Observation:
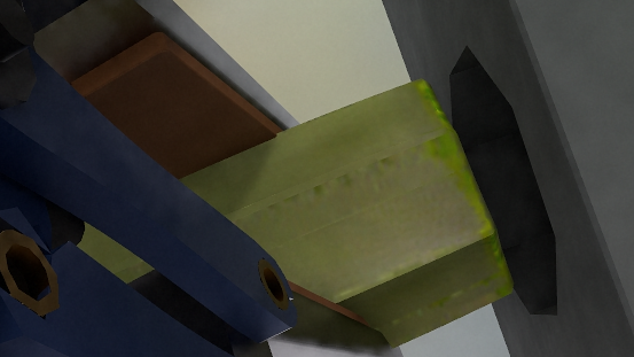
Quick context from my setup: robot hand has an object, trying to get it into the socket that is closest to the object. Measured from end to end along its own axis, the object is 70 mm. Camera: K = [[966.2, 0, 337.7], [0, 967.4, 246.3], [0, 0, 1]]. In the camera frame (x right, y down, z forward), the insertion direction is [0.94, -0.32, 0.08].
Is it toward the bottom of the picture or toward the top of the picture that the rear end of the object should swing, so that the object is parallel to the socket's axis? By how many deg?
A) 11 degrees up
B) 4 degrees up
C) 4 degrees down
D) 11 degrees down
B
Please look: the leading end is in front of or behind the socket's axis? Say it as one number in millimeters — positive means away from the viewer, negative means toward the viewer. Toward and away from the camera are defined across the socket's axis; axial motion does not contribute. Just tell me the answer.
5
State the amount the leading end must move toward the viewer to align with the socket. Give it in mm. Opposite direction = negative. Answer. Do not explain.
5
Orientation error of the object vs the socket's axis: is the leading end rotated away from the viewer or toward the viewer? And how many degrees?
8 degrees toward
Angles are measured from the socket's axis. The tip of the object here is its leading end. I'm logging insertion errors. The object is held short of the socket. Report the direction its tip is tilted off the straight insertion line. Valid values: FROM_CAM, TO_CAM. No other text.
TO_CAM
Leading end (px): [468, 184]
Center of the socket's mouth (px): [497, 184]
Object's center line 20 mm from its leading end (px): [358, 231]
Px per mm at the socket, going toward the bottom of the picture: 6.2
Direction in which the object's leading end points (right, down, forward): [0.92, -0.39, -0.07]
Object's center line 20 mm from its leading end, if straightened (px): [355, 222]
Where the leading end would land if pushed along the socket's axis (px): [486, 178]
